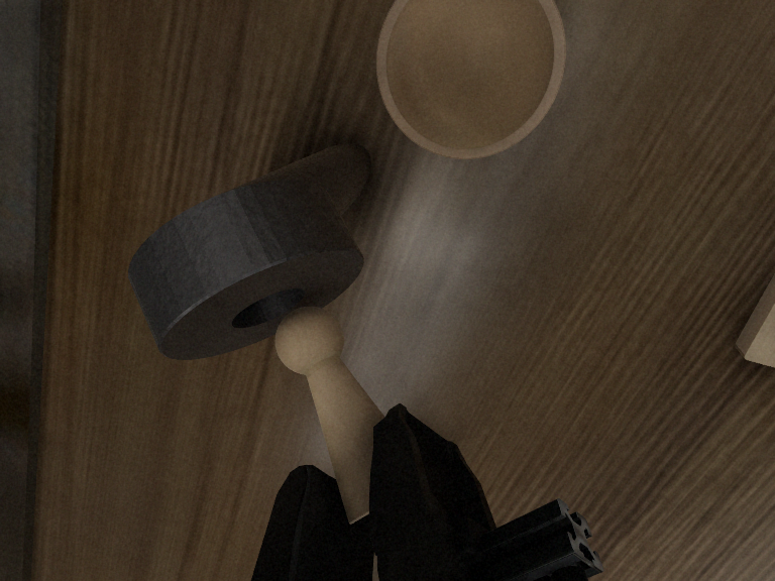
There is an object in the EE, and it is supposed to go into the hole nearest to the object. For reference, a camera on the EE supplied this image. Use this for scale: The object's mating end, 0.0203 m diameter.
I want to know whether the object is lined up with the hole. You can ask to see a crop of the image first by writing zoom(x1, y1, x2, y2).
zoom(160, 210, 430, 480)
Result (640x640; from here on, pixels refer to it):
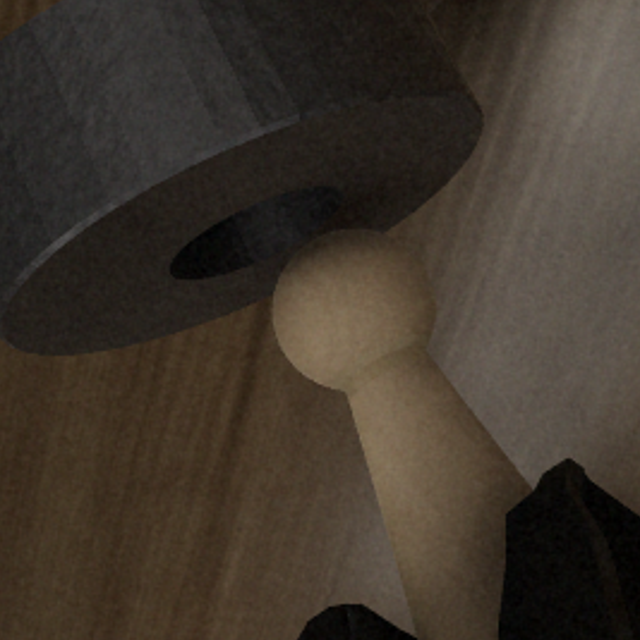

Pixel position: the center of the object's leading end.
(320,242)

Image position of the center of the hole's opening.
(258,234)

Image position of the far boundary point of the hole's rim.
(271,256)

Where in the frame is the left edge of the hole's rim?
(171,275)

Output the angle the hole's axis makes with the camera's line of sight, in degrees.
73.1°

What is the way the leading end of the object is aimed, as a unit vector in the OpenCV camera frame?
[-0.48, -0.81, 0.33]

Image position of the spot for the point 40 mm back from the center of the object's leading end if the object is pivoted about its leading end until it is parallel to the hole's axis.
(463,527)

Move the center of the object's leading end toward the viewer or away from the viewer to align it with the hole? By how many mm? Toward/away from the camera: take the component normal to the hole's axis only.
Toward, 5 mm

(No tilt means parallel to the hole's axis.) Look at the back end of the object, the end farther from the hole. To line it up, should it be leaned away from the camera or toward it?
Away

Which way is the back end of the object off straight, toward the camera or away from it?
Toward the camera, by 6.8°.

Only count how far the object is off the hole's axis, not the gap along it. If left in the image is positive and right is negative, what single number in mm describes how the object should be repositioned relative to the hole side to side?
+6 mm

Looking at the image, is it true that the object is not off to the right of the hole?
No
